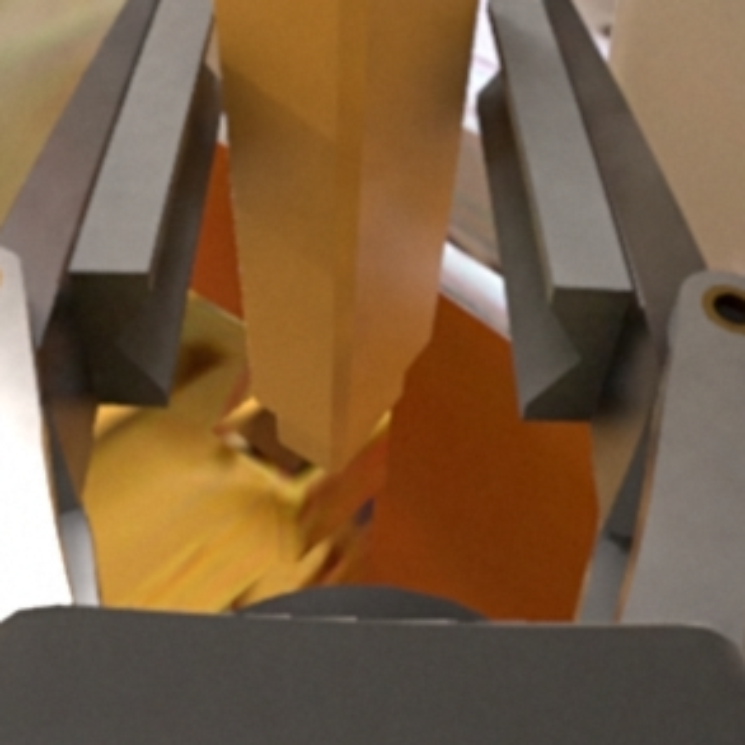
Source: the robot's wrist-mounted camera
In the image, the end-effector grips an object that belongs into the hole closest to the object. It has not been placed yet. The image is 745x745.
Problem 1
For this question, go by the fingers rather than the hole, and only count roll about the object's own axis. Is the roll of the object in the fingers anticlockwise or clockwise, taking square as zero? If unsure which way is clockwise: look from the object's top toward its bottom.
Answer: Clockwise
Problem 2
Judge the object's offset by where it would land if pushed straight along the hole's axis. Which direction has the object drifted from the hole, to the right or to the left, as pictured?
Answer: It has drifted to the right.
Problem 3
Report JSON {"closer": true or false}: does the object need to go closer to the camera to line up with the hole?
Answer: {"closer": false}
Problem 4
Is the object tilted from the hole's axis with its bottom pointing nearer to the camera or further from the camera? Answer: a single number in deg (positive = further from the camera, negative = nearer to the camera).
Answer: 13
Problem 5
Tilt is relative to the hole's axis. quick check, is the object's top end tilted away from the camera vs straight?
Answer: no
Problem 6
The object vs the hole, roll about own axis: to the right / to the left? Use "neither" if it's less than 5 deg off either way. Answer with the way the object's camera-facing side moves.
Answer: Right
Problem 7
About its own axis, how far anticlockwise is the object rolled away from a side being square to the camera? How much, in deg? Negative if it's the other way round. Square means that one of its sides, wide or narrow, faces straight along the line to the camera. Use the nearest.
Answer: -33
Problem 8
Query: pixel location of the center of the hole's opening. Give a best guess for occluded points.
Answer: (300, 415)
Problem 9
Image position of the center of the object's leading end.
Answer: (340, 413)
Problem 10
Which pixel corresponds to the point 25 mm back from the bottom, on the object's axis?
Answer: (343, 346)
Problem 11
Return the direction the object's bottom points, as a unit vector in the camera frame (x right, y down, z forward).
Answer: [0.03, 0.52, 0.85]
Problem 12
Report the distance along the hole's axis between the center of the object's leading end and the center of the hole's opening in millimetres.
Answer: 9.2 mm
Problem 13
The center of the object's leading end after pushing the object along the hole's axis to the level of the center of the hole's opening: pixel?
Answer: (339, 442)
